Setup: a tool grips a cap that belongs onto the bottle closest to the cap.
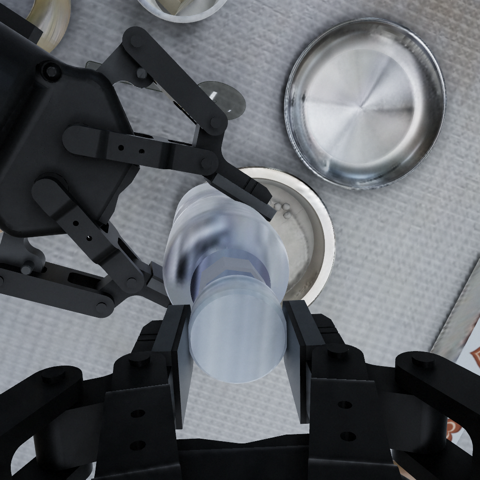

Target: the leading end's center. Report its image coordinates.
x=236, y=319
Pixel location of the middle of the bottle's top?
x=233, y=299
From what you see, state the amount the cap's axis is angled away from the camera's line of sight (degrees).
21°
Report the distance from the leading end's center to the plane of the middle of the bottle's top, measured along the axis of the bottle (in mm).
11.4 mm
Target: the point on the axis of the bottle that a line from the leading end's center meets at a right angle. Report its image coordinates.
x=236, y=310
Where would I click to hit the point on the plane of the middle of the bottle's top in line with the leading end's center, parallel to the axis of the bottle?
x=234, y=307
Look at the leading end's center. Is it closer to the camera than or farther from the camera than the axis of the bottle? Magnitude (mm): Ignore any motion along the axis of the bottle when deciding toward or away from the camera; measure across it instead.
farther, 3.2 mm
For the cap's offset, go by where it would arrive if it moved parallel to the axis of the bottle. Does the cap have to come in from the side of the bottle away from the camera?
Yes
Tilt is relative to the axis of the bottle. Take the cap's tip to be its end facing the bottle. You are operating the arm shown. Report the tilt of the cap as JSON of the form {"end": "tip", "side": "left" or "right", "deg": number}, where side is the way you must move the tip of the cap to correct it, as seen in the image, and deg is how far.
{"end": "tip", "side": "left", "deg": 4}
